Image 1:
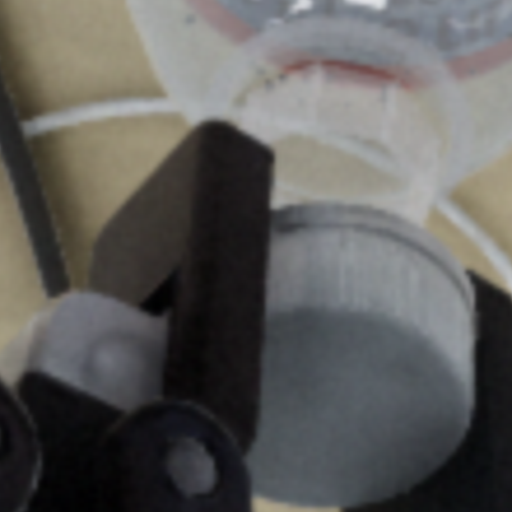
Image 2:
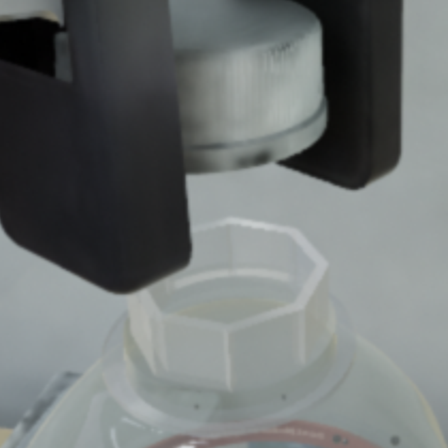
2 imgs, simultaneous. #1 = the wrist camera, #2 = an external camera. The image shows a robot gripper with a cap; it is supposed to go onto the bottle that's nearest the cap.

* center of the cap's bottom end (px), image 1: (327,310)
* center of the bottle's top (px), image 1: (327,199)
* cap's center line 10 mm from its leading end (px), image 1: (324,394)
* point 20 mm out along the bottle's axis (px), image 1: (303,346)
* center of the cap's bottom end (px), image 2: (195,122)
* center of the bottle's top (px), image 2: (229,269)
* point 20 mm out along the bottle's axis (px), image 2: (220,118)
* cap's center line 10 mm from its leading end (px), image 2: (191,34)
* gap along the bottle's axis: 18.3 mm
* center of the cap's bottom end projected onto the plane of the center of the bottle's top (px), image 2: (205,258)
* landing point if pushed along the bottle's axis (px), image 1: (347,177)
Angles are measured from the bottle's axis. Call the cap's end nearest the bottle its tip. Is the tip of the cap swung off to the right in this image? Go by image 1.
No.
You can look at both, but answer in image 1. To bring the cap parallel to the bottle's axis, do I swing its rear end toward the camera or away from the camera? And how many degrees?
1 deg away
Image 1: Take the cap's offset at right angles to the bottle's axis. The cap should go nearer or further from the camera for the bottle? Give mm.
Further, 3.4 mm.
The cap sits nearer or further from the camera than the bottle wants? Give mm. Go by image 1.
Nearer, 3.4 mm.
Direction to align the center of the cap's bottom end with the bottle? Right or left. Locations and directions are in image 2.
right
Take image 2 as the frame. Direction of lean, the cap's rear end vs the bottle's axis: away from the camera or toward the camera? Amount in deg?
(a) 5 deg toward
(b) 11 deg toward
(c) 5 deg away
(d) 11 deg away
c
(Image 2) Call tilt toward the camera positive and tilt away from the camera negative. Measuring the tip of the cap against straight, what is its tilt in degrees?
+5°
